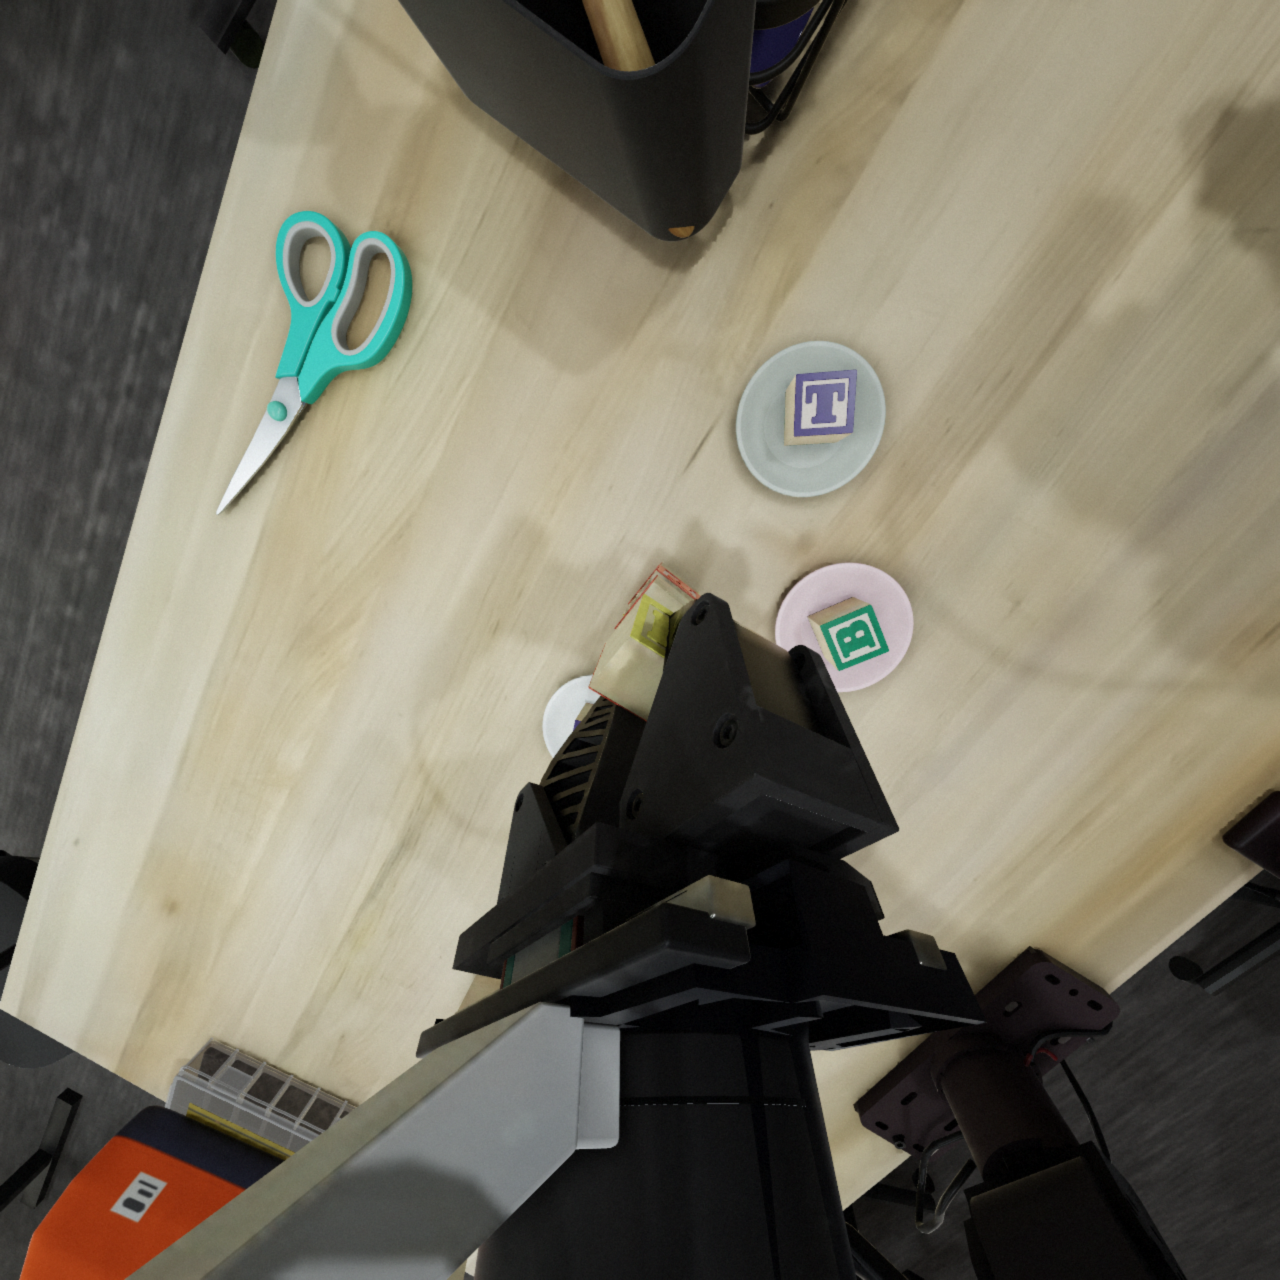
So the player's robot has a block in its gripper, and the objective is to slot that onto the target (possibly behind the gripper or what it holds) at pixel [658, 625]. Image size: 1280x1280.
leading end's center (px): [653, 638]
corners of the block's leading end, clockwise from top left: [644, 593], [704, 632], [662, 678], [605, 643]
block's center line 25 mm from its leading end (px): [644, 676]
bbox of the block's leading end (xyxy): [605, 593, 704, 678]
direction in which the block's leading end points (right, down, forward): [0.16, -0.56, 0.81]

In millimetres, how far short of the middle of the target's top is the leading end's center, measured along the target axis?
Can't tell exactly from nearly end-on: probably 13 to 36 mm. A side view would help.
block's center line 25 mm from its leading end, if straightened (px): [647, 654]
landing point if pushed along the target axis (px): [658, 625]

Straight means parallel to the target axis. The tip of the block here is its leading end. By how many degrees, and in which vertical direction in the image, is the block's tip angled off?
21° up

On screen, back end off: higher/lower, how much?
Lower, 21°

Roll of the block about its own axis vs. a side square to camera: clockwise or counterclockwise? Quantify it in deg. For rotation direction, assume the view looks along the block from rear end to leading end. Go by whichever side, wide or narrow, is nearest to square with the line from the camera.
clockwise, 22°

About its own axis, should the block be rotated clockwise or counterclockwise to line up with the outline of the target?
clockwise

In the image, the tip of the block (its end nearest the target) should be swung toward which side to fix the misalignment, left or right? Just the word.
left

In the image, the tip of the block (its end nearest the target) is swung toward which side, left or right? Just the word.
right
